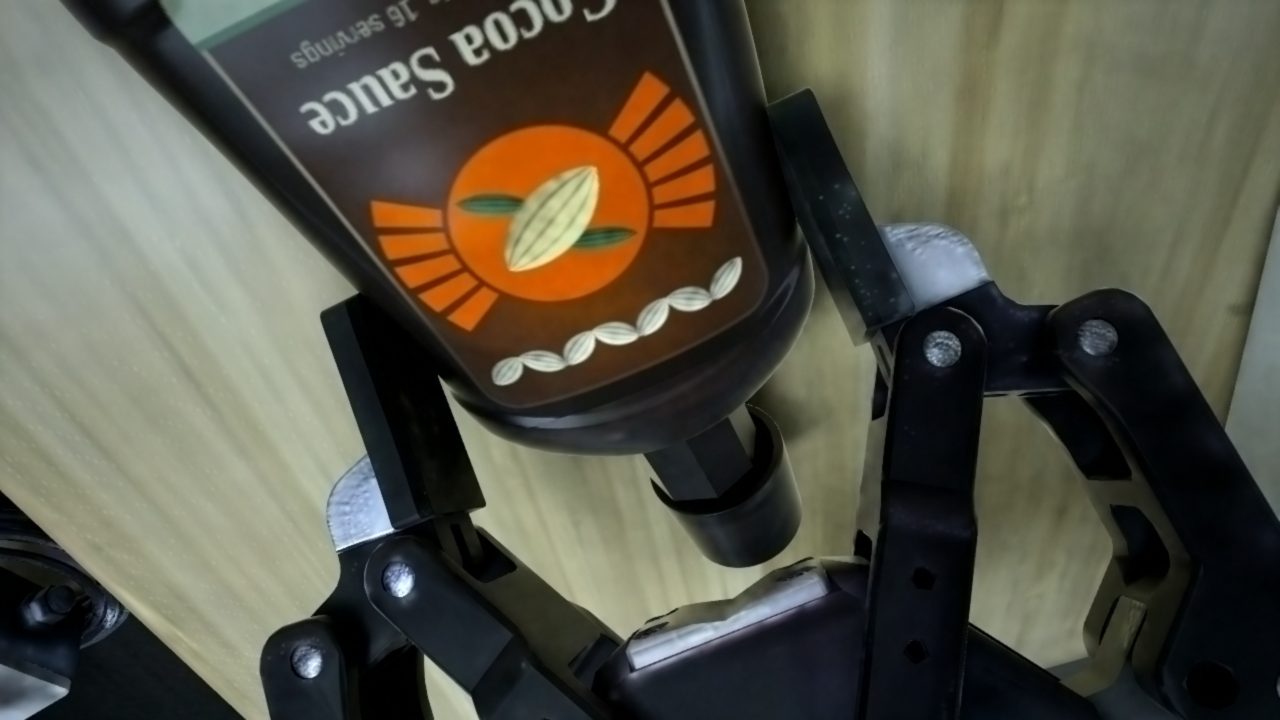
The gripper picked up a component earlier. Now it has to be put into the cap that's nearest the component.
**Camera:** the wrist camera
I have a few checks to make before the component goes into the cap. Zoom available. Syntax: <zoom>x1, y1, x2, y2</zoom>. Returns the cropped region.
<zoom>430, 50, 1010, 630</zoom>
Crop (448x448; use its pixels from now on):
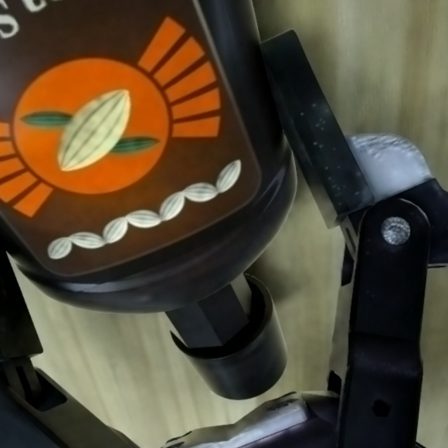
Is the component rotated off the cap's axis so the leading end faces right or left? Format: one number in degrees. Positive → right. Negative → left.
1
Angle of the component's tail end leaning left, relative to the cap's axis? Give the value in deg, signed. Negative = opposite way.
1
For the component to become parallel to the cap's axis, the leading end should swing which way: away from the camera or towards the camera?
Towards
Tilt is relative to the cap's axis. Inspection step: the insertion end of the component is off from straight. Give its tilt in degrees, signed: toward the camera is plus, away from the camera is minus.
-2°
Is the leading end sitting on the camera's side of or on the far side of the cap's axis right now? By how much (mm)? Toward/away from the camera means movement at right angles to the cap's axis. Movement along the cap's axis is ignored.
0.4 mm to the camera's side
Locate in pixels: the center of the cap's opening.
(219, 312)
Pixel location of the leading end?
(209, 310)
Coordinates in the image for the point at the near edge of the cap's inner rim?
(237, 346)
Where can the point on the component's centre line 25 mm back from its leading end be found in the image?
(179, 257)
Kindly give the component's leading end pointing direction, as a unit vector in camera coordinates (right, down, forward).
[0.37, 0.63, 0.68]
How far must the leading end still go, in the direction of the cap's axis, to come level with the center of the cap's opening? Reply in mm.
3.2 mm
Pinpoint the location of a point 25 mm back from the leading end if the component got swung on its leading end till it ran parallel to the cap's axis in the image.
(180, 253)
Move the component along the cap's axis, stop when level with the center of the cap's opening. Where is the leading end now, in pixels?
(213, 317)
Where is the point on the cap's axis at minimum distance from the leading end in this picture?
(215, 306)
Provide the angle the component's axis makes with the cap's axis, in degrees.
3
